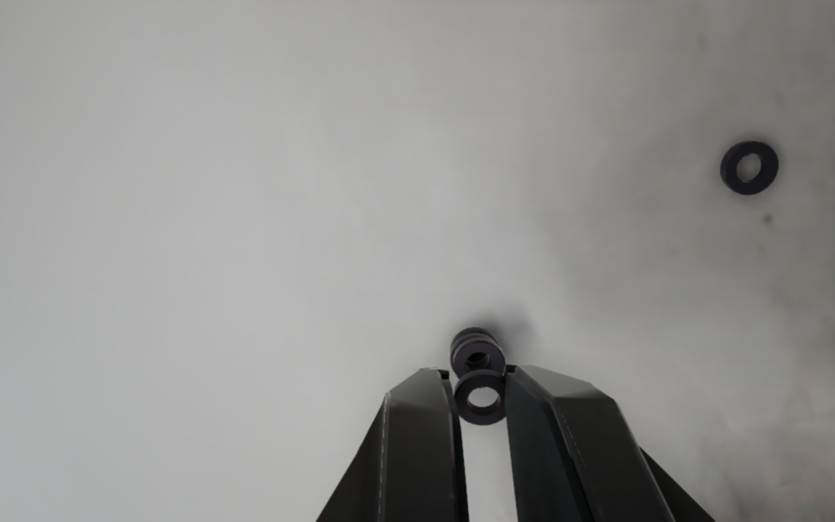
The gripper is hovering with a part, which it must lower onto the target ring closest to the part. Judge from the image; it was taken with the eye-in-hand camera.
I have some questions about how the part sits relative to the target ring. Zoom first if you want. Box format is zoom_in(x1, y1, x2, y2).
zoom_in(370, 260, 560, 450)
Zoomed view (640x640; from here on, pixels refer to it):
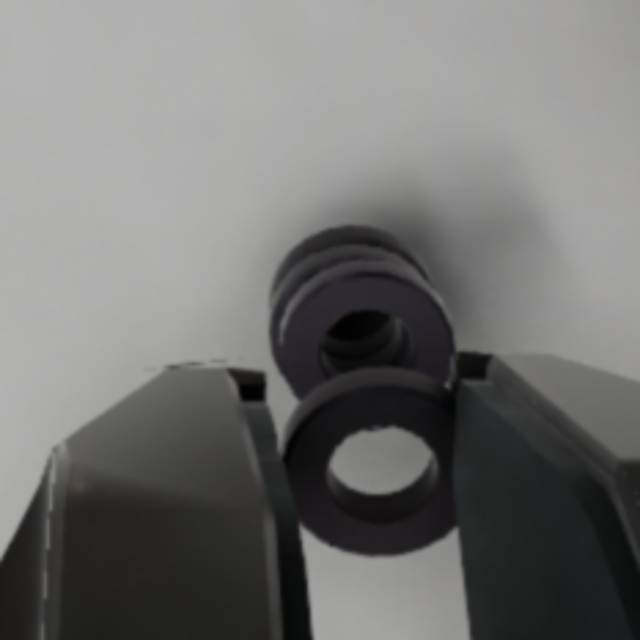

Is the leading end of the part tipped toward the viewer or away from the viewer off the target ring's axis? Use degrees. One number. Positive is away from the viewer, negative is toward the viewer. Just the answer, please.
-5

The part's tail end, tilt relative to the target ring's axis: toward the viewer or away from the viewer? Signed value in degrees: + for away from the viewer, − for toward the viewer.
5

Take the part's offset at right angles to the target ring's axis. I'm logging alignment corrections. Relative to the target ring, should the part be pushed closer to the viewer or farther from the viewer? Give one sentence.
It should be pushed farther from the viewer.

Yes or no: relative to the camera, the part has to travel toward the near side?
No

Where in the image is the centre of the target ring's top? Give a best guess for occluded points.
[368, 354]

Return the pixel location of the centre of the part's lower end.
[378, 449]

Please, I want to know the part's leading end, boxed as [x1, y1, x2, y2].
[279, 363, 478, 533]

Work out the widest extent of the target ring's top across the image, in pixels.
175 px

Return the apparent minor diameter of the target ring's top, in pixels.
159 px

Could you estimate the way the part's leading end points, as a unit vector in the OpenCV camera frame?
[0.01, -0.37, 0.93]

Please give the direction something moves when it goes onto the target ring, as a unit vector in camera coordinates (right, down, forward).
[0.01, -0.29, 0.96]

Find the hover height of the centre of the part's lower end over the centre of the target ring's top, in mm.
15.5 mm

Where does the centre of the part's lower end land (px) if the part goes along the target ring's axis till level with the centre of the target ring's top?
[355, 314]

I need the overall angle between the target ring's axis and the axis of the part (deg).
5°
